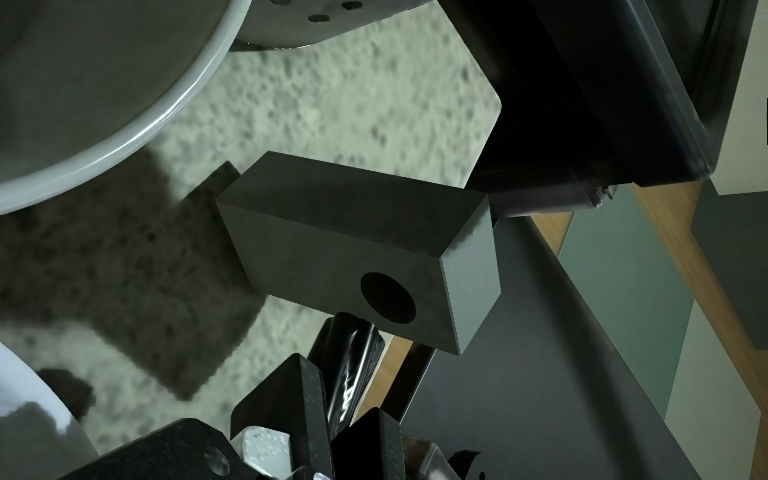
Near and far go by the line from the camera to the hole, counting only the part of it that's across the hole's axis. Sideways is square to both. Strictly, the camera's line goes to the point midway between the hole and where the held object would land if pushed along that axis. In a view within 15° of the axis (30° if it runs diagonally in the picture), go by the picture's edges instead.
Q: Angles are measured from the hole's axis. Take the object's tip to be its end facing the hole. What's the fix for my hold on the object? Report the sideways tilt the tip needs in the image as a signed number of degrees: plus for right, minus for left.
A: 11°

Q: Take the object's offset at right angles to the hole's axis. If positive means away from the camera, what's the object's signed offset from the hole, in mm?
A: -13 mm

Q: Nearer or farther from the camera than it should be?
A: nearer
